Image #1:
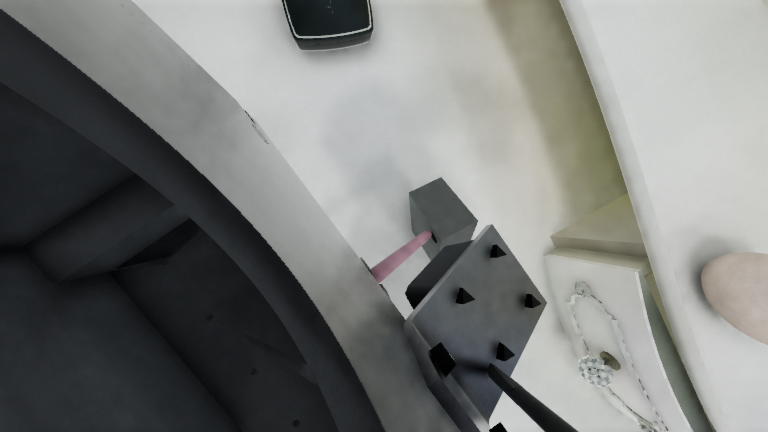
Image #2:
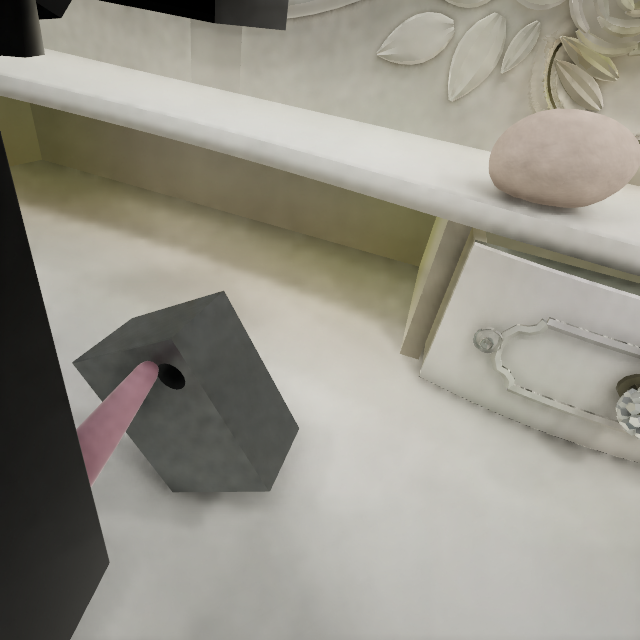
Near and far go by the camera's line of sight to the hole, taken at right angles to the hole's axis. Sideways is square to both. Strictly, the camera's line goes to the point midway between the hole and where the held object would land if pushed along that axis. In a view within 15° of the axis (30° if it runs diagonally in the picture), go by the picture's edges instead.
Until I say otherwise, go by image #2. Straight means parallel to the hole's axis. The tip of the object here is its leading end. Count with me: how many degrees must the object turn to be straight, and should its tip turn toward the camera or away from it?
8 degrees, toward the camera.
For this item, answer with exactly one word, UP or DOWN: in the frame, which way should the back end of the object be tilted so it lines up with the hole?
UP
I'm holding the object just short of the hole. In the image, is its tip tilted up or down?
Up
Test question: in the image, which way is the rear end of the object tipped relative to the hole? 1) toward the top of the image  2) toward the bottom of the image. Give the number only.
2
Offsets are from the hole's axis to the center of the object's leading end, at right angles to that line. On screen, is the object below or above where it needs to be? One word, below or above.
above
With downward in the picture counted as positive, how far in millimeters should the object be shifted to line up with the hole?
+5.5 mm
